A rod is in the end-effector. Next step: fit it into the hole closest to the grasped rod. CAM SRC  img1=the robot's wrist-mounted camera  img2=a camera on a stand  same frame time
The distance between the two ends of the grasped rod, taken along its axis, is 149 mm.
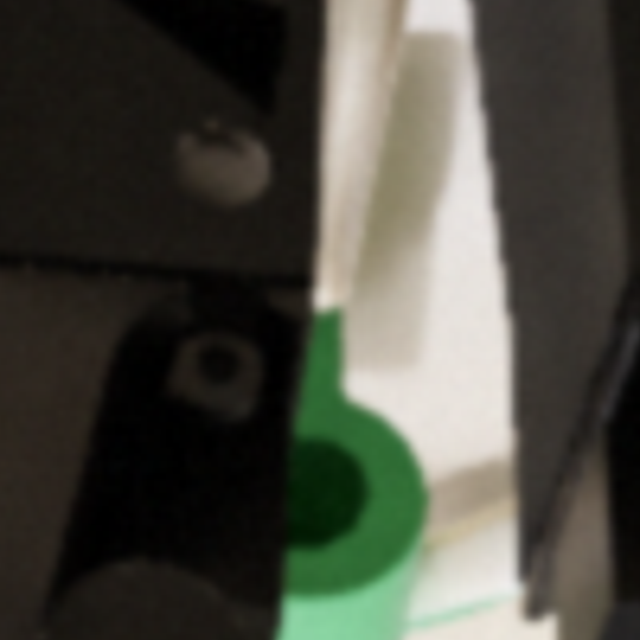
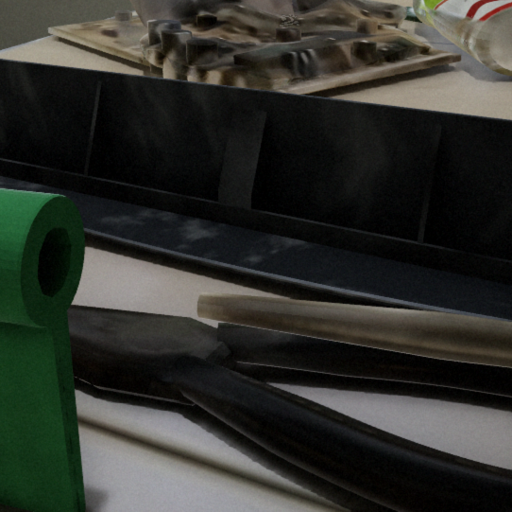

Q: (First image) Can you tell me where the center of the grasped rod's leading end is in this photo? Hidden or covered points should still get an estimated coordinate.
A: [324, 288]
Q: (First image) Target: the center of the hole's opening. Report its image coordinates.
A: [304, 492]
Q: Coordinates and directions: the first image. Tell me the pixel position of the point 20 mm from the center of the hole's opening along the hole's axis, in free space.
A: [316, 369]
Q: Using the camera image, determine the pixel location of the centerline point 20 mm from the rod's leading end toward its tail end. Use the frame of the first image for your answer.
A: [345, 141]
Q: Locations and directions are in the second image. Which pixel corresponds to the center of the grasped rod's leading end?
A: [201, 304]
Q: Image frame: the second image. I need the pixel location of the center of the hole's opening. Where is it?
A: [54, 261]
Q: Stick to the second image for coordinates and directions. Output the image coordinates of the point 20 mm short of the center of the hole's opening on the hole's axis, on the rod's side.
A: [167, 275]
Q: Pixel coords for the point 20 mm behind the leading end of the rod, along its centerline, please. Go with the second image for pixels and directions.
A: [326, 320]
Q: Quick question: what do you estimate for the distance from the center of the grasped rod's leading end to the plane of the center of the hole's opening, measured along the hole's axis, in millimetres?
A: 25.7
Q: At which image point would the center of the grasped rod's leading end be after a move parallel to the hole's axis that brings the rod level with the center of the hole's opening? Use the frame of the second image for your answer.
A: [56, 284]
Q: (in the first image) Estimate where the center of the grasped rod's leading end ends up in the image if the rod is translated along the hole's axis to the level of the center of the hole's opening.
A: [308, 452]
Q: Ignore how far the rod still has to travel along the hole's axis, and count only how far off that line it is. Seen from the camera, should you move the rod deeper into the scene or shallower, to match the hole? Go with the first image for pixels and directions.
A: Shallower
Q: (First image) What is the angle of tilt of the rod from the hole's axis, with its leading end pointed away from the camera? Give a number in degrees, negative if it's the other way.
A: 1
